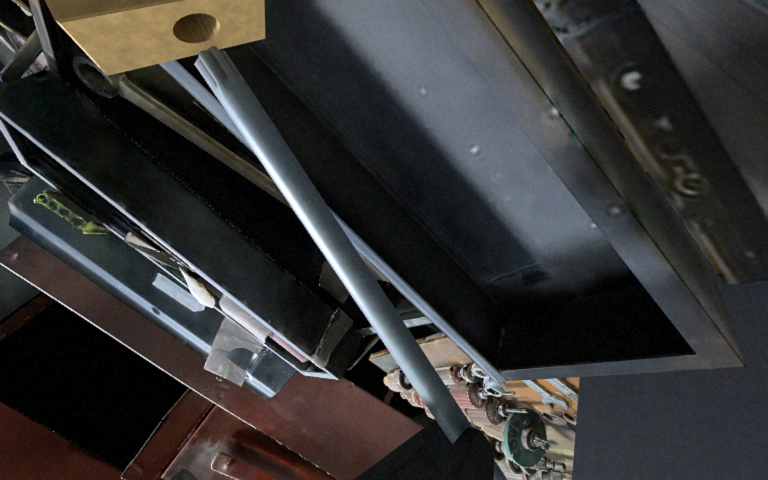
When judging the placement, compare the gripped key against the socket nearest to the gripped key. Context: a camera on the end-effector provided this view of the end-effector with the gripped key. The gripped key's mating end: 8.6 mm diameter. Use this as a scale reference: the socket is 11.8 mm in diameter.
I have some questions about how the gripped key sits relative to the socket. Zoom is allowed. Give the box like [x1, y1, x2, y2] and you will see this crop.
[120, 0, 330, 210]
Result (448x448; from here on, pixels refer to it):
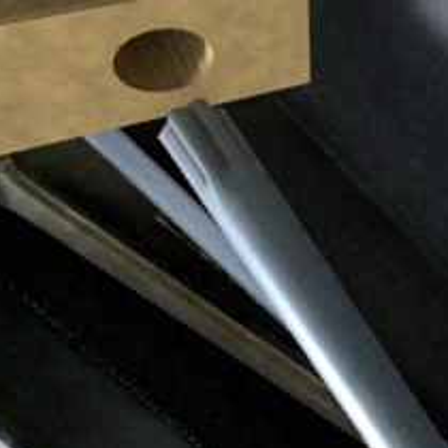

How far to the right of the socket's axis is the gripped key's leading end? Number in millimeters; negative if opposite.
-0.2

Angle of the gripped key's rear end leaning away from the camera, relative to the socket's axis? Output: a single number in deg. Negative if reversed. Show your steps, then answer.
If it were straight, the gripped key would be seen about 61° from end-on
It's seen about 62° from end-on
Its rear end leans 62 - 61 = 1° further from the camera, so its leading end points nearer to the camera
=> 1

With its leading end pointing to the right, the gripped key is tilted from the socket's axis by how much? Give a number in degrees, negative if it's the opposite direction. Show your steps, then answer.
Leading end at (189, 118)
30 mm back along its center line: (331, 332)
If it were straight, that would be at (297, 347)
The difference has a component of 37.5 px to the right
At about 8.02 px/mm, that's 37.5 / 8.02 = 4.7 mm
Its rear end leans asin(4.7 / 30) = 9° that way, so its leading end points to the left
=> -9

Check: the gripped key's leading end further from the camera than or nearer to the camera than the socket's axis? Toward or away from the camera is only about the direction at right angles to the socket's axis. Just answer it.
nearer
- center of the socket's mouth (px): (164, 62)
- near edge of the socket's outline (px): (149, 30)
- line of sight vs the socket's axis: 58 degrees
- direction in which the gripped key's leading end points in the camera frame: [-0.53, -0.83, -0.16]
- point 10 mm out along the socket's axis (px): (201, 140)
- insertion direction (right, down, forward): [-0.40, -0.91, -0.11]
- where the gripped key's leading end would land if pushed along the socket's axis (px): (158, 52)
